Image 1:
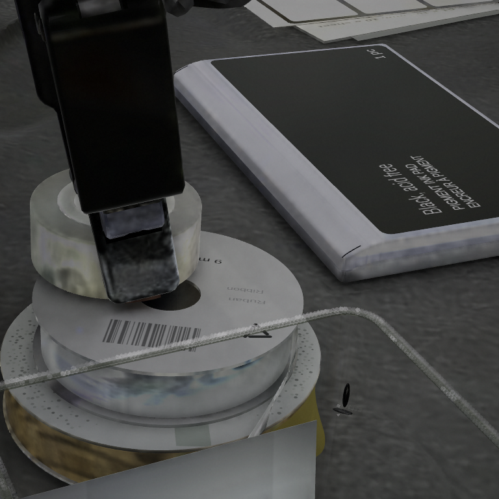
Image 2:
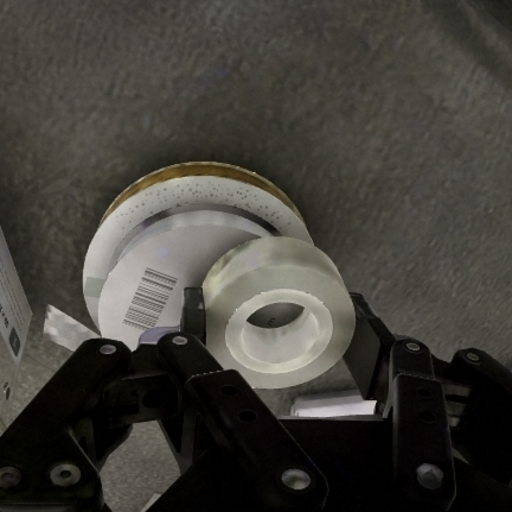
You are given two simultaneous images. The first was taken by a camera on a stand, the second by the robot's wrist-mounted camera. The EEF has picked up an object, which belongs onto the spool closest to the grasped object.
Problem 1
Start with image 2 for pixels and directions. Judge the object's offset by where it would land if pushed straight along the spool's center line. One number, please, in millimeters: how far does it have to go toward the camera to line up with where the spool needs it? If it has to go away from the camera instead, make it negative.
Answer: -8 mm
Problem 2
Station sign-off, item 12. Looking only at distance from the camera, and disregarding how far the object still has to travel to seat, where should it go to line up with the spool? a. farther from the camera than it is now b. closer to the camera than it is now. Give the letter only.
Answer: a
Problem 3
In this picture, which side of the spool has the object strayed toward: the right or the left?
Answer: It has strayed toward the right.
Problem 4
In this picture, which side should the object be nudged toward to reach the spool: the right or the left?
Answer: It should be nudged toward the left.
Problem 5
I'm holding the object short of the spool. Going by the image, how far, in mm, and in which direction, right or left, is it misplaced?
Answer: 25 mm, right
